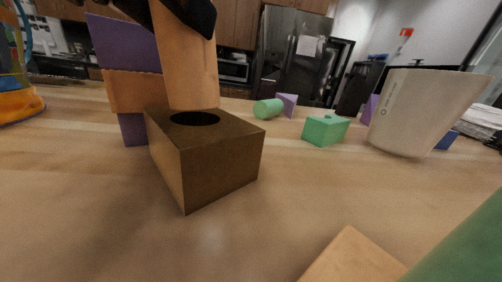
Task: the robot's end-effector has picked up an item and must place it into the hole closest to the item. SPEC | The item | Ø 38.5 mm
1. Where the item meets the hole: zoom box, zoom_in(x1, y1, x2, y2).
zoom_in(110, 0, 320, 210)
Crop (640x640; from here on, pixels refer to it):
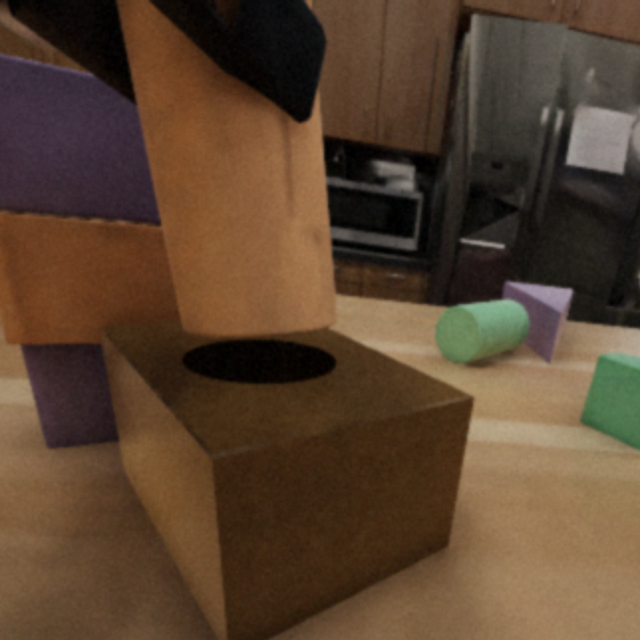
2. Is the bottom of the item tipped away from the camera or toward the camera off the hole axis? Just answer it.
toward
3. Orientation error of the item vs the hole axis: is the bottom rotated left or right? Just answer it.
right
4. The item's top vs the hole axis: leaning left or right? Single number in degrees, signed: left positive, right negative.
6
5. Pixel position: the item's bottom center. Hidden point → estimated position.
(264, 325)
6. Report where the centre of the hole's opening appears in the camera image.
(263, 358)
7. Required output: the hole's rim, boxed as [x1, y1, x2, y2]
[181, 339, 336, 383]
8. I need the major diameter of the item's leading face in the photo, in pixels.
154
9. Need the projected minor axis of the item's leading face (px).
21
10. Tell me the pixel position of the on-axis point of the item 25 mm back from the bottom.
(250, 221)
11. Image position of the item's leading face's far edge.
(264, 315)
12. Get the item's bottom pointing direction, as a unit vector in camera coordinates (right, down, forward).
[0.01, 0.93, 0.37]
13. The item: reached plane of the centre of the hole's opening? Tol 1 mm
no
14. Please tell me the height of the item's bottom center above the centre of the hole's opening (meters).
0.0093
